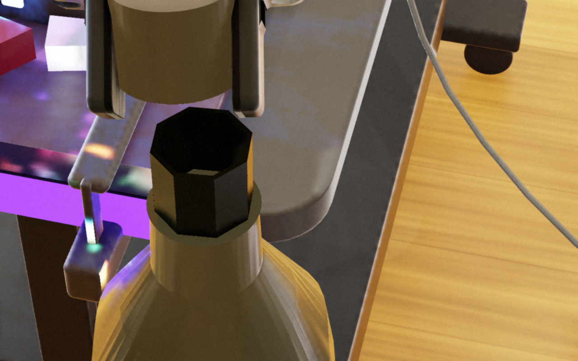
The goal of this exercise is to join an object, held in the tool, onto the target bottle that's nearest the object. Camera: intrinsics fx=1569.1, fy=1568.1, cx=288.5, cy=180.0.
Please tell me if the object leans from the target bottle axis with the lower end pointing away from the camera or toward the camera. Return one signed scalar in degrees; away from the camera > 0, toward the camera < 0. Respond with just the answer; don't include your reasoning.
-14

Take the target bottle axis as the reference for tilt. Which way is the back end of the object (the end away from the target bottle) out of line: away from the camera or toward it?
Away from the camera

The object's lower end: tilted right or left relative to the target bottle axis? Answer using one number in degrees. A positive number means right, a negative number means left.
2

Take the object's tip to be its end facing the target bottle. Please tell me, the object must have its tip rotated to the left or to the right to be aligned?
To the left.

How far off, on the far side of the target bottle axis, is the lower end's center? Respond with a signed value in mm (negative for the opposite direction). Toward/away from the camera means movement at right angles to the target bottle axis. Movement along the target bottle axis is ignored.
9

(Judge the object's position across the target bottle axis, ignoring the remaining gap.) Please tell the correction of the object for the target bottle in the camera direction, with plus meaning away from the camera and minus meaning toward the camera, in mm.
-9 mm
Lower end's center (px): [179, 73]
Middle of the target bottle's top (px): [201, 142]
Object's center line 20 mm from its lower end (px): [173, 1]
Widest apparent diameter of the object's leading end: 128 px
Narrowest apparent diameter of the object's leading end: 63 px
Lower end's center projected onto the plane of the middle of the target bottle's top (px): [182, 117]
